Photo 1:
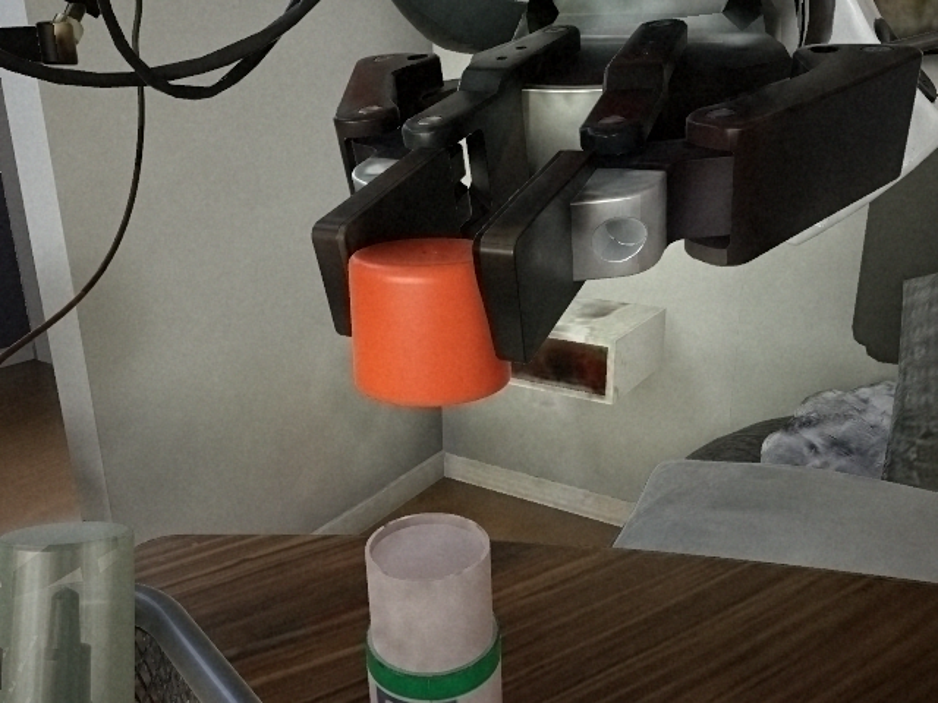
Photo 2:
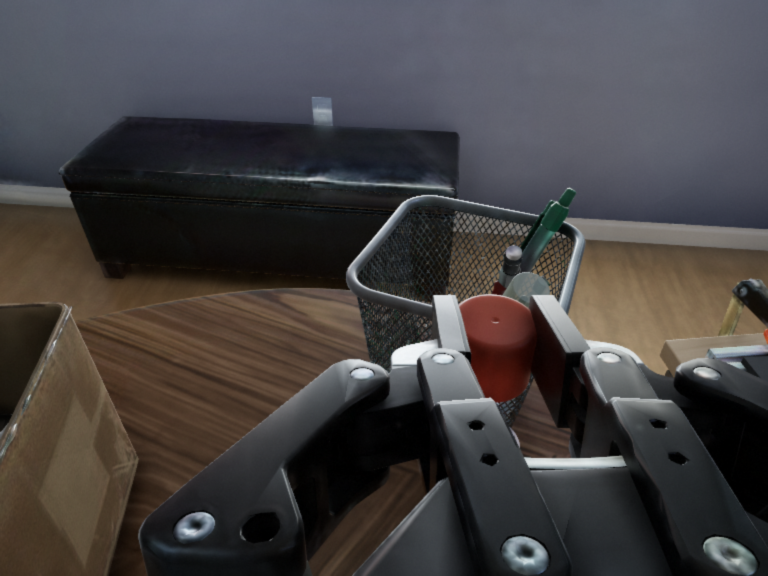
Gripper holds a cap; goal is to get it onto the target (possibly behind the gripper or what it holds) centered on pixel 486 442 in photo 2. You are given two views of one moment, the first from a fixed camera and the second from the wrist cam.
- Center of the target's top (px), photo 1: (427, 544)
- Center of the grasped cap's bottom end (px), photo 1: (433, 377)
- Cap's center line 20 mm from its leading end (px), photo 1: (429, 260)
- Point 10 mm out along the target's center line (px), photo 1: (424, 496)
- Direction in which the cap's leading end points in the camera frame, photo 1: [0.02, 0.95, 0.31]
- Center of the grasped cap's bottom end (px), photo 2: (487, 371)
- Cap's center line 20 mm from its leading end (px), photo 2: (494, 323)
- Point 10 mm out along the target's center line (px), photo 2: (490, 424)
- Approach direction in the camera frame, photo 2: [-0.01, 0.79, 0.61]
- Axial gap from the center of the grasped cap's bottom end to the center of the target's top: 34 mm
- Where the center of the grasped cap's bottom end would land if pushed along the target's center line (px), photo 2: (474, 438)
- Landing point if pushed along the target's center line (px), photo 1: (442, 553)
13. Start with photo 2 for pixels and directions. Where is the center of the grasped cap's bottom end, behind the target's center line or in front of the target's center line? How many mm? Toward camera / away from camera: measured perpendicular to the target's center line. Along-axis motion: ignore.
0 mm
